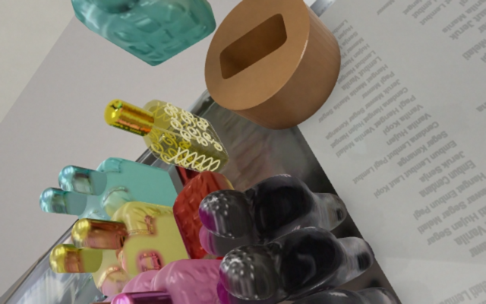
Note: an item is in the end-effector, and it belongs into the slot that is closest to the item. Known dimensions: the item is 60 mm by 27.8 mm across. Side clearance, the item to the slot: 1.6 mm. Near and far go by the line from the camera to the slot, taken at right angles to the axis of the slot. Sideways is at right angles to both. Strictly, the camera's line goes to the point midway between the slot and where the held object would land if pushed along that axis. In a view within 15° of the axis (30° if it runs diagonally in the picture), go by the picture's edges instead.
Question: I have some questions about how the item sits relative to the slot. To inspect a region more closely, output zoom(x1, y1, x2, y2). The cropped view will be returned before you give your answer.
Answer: zoom(90, 0, 350, 260)
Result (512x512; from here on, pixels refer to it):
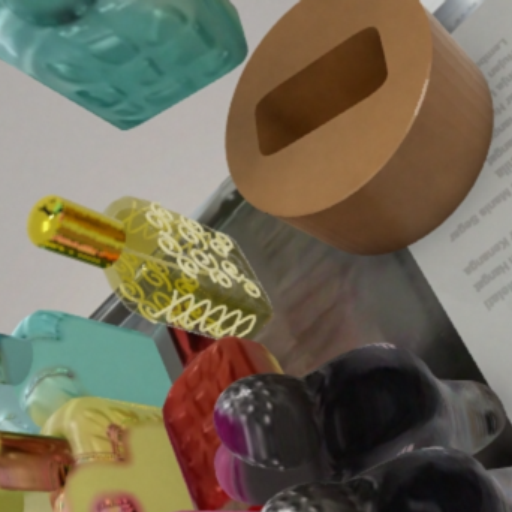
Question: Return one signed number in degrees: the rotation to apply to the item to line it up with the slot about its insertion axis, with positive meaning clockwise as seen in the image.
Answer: 4
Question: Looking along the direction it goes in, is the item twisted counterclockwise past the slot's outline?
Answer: Yes.
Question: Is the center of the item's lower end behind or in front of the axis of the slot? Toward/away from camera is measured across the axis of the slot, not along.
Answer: Behind
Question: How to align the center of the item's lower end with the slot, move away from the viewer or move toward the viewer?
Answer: Toward
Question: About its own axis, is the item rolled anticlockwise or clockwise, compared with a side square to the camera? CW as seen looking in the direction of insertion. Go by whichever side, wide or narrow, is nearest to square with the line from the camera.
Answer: Clockwise
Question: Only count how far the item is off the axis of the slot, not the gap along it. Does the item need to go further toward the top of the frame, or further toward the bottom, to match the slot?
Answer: Further toward the top
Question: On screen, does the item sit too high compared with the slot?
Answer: No
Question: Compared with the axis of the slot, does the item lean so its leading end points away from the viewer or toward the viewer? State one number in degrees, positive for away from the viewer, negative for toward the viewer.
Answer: 13
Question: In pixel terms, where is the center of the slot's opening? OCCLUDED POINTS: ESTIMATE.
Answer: (316, 93)
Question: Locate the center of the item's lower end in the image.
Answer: (178, 71)
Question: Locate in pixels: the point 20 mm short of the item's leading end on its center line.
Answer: (143, 44)
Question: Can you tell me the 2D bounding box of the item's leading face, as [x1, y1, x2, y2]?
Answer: [110, 1, 253, 137]
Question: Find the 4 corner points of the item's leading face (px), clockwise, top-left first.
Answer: (110, 79), (236, 1), (253, 62), (122, 137)
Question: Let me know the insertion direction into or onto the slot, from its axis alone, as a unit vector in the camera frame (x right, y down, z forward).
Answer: [0.62, 0.24, 0.74]
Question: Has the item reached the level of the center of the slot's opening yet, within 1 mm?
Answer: No
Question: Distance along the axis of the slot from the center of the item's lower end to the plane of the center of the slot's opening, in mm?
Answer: 43.9 mm
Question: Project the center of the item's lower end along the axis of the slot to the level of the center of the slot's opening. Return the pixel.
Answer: (257, 122)
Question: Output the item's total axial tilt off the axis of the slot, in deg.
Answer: 14
